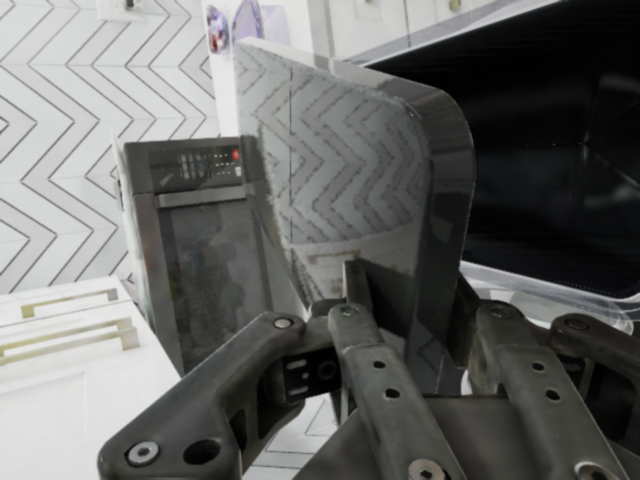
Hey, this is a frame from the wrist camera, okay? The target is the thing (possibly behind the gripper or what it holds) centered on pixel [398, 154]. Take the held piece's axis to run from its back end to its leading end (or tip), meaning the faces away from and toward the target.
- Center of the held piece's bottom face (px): (302, 173)
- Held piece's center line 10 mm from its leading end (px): (285, 174)
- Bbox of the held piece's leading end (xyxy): [245, 34, 492, 472]
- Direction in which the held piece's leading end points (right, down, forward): [0.94, -0.14, 0.30]
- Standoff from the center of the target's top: 60.9 mm
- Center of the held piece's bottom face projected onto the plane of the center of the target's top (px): (386, 164)
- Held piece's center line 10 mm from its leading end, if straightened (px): (286, 174)

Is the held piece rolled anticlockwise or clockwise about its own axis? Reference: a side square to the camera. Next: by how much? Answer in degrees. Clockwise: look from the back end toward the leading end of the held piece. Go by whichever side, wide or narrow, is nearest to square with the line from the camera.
Clockwise, 20°

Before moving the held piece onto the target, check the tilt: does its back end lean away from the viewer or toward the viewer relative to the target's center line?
Away

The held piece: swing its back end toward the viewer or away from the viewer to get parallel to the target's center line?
Toward

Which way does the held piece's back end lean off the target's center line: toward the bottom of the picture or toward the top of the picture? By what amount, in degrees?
0°

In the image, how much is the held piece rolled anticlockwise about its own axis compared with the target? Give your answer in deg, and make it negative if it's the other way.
-16

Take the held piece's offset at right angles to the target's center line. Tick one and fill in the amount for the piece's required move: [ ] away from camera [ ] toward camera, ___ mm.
Toward camera, 12.7 mm
